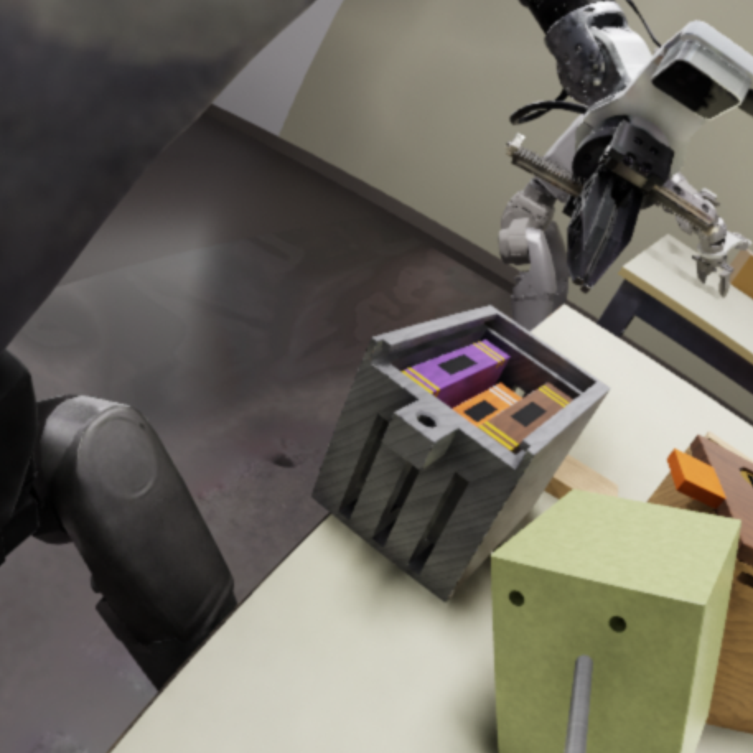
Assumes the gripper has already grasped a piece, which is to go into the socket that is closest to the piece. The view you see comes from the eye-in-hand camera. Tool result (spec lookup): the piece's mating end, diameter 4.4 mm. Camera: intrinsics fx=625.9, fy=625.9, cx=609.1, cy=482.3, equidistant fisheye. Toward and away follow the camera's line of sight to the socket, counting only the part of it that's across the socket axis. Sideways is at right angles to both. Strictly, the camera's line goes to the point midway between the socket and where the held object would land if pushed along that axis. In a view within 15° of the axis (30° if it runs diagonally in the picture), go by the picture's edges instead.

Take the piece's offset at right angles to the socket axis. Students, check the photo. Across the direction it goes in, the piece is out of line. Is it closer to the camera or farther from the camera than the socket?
Farther
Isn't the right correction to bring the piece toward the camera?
Yes
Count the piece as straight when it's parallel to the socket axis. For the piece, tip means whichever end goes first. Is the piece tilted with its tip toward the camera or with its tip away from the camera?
It's tilted 10.2° with its tip away from the camera.
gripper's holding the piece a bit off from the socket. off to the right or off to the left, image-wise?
to the left
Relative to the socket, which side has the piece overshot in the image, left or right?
Left
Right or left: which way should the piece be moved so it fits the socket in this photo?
right
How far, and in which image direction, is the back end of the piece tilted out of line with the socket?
15.7° to the right
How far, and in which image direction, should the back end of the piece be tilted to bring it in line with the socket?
15.7° to the left
